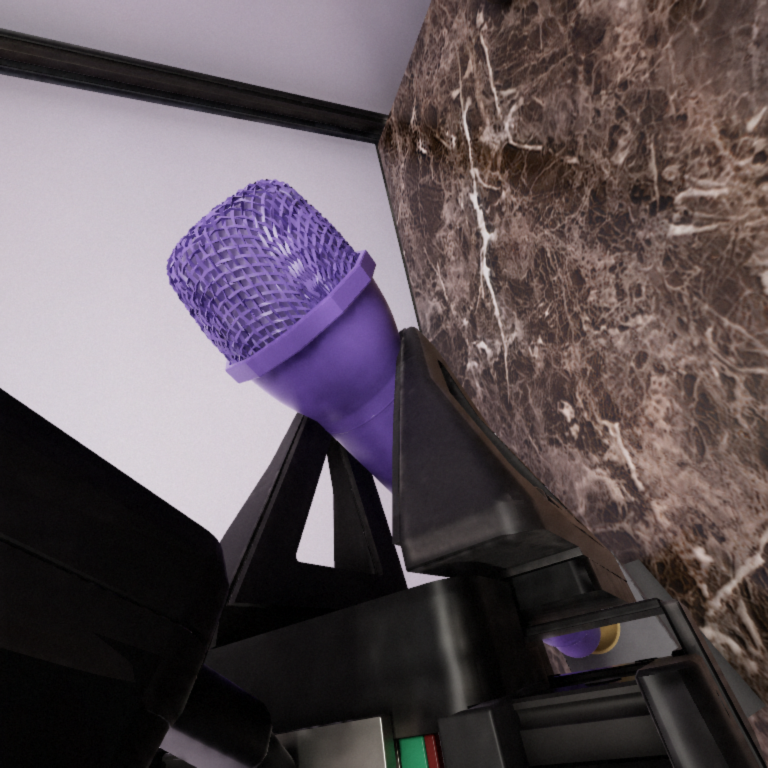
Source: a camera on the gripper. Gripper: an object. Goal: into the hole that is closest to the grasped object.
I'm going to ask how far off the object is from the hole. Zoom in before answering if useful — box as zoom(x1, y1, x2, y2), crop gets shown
zoom(520, 560, 670, 710)
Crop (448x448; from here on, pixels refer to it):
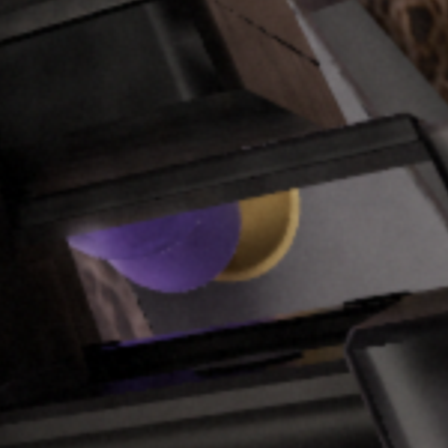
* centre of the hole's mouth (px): [206, 182]
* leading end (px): [163, 210]
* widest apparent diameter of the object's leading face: 168 px
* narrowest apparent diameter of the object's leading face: 148 px
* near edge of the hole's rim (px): [287, 230]
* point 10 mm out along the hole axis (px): [188, 171]
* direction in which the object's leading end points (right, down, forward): [0.58, 0.70, 0.41]
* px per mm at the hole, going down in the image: 6.0
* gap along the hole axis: 16 mm
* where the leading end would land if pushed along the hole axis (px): [192, 226]
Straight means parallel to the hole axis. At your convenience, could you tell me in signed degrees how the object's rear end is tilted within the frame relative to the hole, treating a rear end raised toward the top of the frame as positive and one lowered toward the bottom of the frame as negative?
+10°
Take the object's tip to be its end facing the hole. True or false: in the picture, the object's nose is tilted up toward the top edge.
False
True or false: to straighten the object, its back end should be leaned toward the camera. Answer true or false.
true
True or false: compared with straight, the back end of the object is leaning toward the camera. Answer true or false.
false
